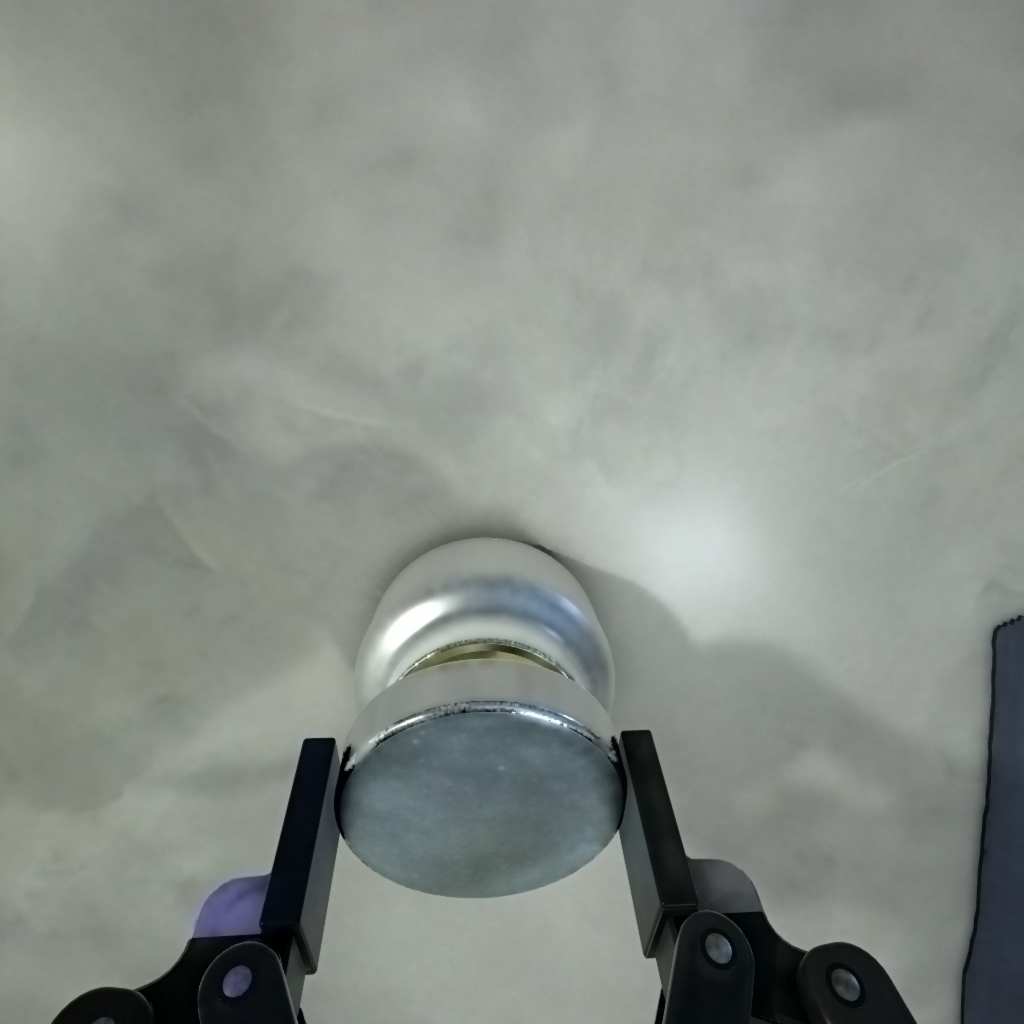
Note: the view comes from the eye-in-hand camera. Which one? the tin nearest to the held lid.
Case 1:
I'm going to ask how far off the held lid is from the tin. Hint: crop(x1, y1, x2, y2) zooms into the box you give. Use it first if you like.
crop(190, 420, 780, 1010)
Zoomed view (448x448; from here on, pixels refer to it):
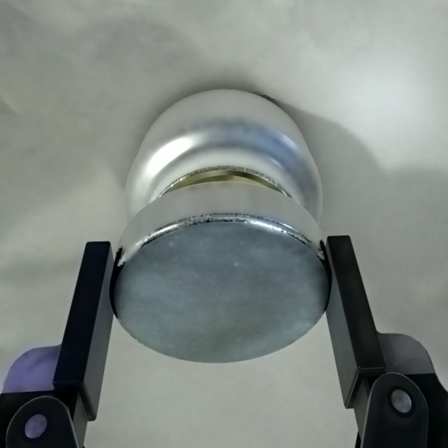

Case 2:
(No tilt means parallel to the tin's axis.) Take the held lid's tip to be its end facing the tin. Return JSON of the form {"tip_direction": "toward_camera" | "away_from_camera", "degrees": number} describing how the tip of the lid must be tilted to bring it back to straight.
{"tip_direction": "away_from_camera", "degrees": 14.0}

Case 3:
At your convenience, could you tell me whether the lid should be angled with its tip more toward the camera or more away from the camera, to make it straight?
Away

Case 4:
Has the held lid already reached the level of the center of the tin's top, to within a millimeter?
No

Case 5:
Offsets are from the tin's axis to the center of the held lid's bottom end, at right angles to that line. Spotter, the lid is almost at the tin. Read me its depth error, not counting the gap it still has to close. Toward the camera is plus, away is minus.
+9.3 mm

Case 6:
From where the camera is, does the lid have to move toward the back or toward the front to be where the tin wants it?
back
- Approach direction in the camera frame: [-0.04, -0.24, 0.97]
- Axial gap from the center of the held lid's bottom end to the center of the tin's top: 23.3 mm
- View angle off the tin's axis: 34.0°
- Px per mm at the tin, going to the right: 2.8

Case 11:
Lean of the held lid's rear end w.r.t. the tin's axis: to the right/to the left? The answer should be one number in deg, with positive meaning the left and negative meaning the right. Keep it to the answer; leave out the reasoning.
-1.2
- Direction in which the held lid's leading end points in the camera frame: [-0.06, -0.47, 0.88]

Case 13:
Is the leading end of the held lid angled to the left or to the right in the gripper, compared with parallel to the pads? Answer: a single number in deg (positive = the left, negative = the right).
0.0
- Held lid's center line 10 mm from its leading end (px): [222, 288]
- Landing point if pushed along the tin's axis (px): [222, 218]
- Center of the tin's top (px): [224, 241]
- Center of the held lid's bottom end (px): [221, 260]
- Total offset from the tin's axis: 9.4 mm
